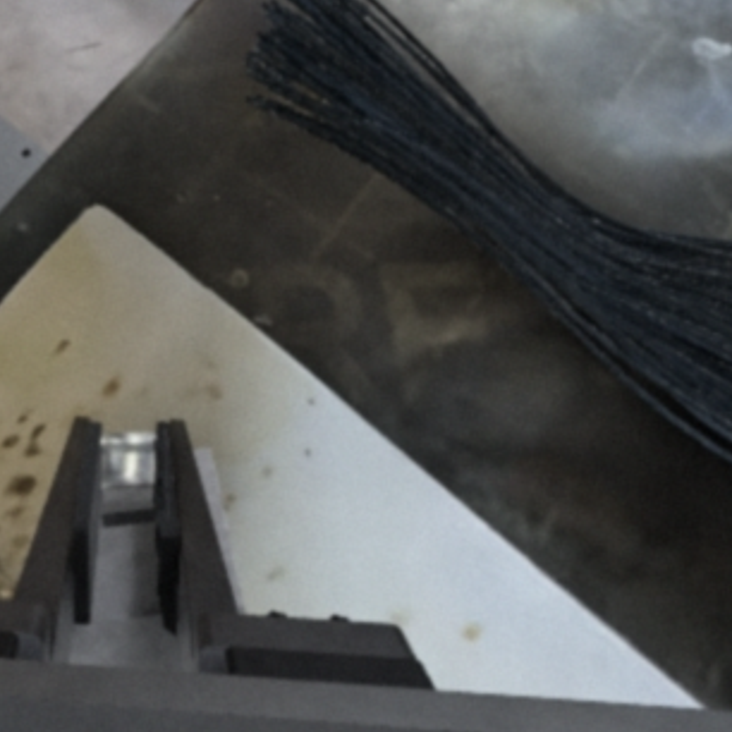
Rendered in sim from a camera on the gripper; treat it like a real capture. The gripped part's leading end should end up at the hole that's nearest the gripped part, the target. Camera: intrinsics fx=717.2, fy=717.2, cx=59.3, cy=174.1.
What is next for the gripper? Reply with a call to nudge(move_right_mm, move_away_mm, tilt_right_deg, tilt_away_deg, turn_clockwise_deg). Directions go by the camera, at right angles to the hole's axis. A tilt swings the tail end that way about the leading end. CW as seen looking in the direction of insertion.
nudge(0.1, -0.1, -10, 2, 9)

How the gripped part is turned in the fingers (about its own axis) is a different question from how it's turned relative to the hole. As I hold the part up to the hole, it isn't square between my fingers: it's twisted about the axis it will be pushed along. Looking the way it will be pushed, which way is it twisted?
Counterclockwise

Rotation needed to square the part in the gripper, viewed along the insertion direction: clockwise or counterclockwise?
Clockwise
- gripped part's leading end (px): (129, 485)
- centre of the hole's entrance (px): (135, 516)
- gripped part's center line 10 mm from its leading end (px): (129, 446)
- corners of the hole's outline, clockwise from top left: (101, 514), (170, 505), (171, 519), (100, 528)
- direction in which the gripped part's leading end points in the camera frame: [0.01, 1.00, 0.09]
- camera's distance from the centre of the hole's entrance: 19.8 cm
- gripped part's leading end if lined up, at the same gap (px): (129, 485)
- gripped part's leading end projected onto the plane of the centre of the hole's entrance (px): (135, 516)
